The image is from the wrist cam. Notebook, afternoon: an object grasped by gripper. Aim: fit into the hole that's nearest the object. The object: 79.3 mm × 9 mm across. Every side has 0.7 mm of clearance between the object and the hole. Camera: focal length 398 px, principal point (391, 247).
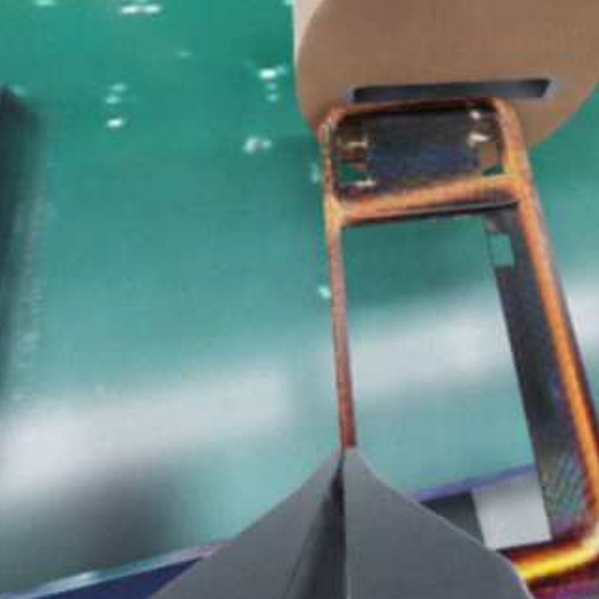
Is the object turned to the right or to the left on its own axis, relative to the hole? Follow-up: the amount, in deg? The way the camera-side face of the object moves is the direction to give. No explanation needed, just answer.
Left, 1.0 deg
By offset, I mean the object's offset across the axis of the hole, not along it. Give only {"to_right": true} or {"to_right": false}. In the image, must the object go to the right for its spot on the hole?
{"to_right": true}
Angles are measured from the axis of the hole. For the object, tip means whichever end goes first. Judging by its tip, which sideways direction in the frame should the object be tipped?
Left
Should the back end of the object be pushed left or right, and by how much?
Right, 1.9°
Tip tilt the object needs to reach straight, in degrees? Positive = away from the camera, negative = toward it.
+5.3°
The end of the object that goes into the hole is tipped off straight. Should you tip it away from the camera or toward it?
away
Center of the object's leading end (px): (415, 106)
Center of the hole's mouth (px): (452, 92)
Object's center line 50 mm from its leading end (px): (434, 216)
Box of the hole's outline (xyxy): [352, 78, 552, 107]
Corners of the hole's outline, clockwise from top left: (352, 87), (552, 78), (542, 97), (353, 107)
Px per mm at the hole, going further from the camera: 1.8
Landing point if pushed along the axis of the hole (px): (415, 105)
